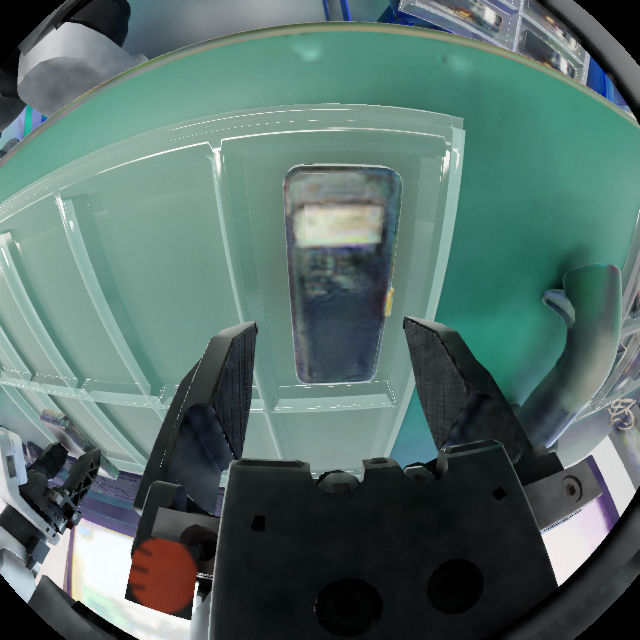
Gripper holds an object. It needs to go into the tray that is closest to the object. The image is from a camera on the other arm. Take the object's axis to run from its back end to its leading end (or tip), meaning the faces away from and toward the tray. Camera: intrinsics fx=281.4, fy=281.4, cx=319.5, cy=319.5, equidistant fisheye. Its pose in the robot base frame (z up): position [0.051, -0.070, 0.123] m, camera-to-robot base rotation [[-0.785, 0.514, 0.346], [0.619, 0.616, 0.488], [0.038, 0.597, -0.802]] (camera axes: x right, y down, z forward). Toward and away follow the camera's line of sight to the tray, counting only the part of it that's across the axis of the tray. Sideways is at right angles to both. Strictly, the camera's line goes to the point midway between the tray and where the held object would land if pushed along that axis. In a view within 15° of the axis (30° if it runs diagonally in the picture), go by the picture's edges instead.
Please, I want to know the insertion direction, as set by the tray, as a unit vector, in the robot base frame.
[0.00, 0.00, -1.00]
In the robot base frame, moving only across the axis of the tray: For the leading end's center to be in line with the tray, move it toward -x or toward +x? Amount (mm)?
Can't tell exactly from this view: probably between 22.0 mm -x and 6.0 mm -x. I'd look again from closer, or from another side.
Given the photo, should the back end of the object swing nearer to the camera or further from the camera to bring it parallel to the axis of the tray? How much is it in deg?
0°
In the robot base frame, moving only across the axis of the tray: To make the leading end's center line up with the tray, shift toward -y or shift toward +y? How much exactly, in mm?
6.9 mm +y
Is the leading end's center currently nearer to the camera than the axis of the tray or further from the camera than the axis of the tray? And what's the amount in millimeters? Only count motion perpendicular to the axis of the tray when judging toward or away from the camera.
Unclear from this view: probably between 4.0 mm nearer and 13.0 mm further. I'd look again from closer, or from another side.
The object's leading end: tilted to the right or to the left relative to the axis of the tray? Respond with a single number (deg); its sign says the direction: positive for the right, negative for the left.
1
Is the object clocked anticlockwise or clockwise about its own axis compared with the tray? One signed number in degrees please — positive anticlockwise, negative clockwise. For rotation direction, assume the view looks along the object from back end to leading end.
-2
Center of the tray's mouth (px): (91, 438)
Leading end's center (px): (83, 442)
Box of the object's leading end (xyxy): [43, 406, 121, 470]
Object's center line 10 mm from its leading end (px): (79, 449)
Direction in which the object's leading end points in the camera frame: [-0.02, -0.58, 0.81]
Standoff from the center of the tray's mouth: 7.0 mm
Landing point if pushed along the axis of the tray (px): (85, 437)
